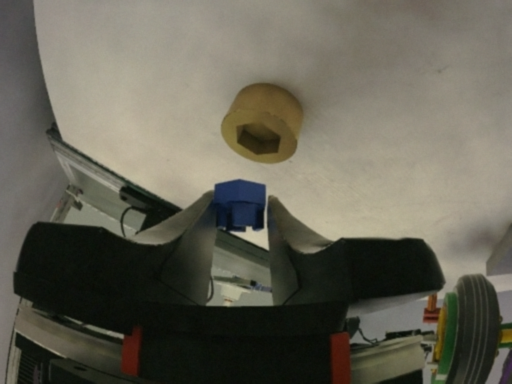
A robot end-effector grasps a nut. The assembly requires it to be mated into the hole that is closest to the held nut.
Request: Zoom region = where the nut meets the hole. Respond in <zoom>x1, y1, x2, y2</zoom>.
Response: <zoom>160, 80, 330, 250</zoom>
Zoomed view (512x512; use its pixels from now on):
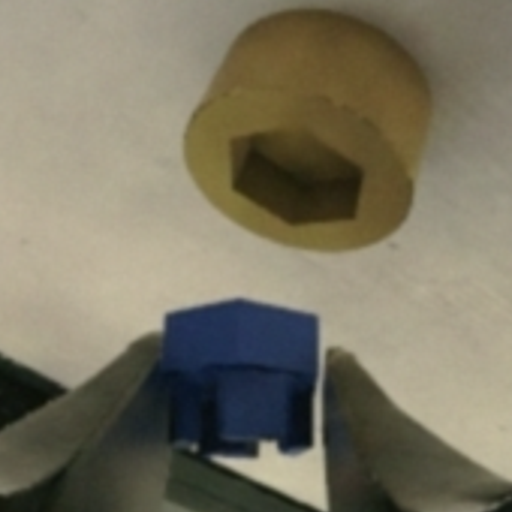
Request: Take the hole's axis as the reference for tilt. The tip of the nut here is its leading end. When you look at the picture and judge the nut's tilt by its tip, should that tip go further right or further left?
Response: The tip should go further right.
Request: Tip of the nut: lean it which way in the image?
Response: Right
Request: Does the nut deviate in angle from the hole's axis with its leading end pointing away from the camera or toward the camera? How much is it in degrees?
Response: Toward, 7°
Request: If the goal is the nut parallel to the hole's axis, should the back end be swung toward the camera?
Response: Yes
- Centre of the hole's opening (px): (294, 179)
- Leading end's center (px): (243, 327)
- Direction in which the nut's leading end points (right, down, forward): [0.01, -0.95, 0.31]
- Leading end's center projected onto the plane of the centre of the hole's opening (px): (295, 186)
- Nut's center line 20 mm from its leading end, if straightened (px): (210, 418)
